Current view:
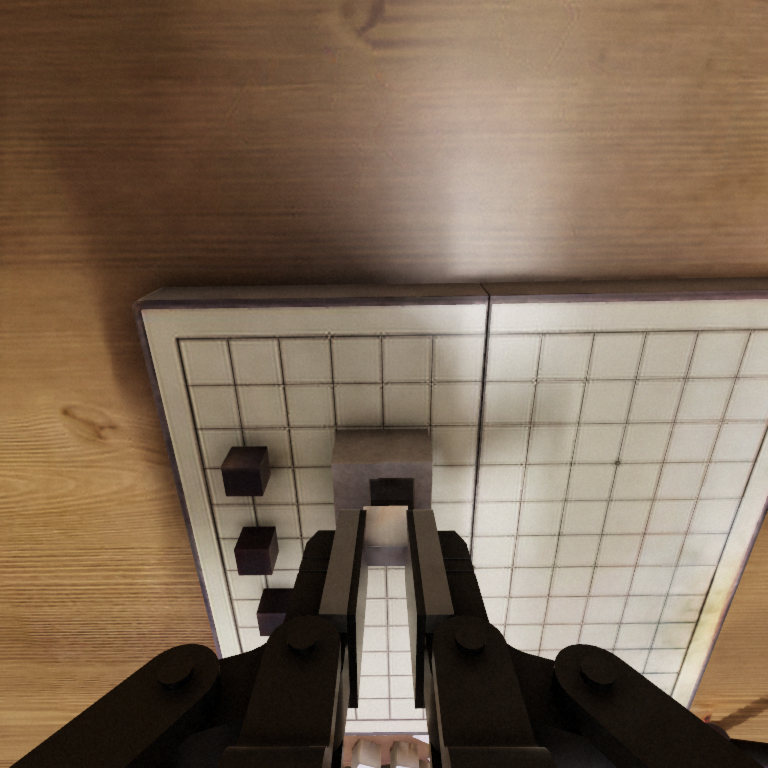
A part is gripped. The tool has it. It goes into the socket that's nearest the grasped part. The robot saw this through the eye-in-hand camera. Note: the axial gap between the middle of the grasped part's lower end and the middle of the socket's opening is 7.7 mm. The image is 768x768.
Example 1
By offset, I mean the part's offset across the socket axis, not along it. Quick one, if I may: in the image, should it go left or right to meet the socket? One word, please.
right
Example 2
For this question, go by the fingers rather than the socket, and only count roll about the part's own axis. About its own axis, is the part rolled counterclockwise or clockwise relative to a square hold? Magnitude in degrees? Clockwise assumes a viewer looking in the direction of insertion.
2° counterclockwise
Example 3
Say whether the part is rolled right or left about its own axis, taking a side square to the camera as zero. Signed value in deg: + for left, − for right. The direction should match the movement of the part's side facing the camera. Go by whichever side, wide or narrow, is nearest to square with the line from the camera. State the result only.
2
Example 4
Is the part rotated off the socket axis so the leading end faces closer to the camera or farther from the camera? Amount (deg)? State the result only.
21° closer
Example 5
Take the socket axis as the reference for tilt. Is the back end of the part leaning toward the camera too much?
No
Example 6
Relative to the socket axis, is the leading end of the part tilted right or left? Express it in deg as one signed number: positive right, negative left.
1
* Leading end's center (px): [386, 516]
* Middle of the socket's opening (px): [391, 496]
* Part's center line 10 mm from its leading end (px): [386, 554]
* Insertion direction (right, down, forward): [0.00, -0.41, 0.91]
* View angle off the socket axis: 38°
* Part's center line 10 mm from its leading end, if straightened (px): [386, 544]
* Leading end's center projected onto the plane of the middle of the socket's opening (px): [386, 497]
